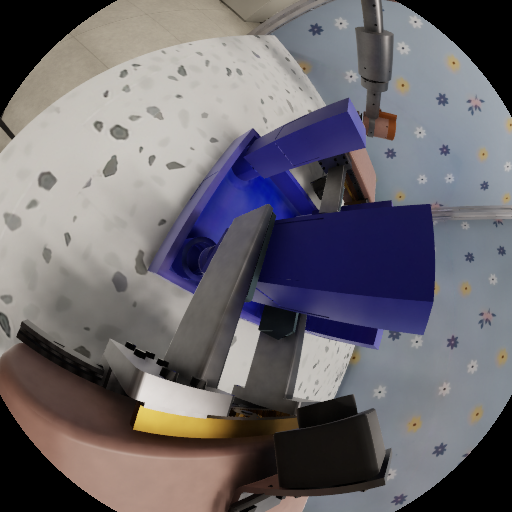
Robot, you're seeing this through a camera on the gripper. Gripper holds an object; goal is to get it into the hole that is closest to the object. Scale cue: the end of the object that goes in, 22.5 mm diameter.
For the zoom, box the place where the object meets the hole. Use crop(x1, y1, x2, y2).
crop(160, 160, 300, 300)
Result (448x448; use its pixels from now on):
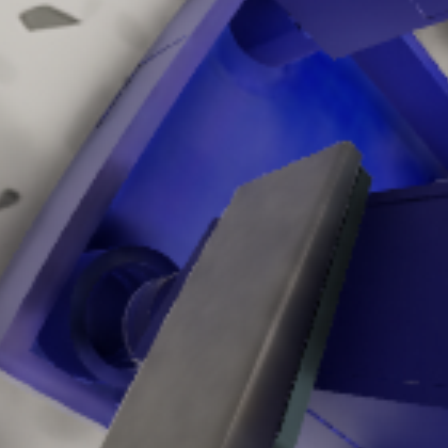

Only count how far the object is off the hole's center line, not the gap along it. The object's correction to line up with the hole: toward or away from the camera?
Toward

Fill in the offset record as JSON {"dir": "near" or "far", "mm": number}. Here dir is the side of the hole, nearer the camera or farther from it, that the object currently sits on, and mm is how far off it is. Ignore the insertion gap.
{"dir": "far", "mm": 2.5}
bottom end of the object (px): (162, 326)
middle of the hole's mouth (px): (135, 317)
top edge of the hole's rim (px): (138, 261)
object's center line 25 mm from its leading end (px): (228, 330)
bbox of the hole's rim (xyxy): [84, 261, 182, 372]
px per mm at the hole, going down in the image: 4.4
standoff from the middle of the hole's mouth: 8.2 mm
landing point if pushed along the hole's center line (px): (145, 325)
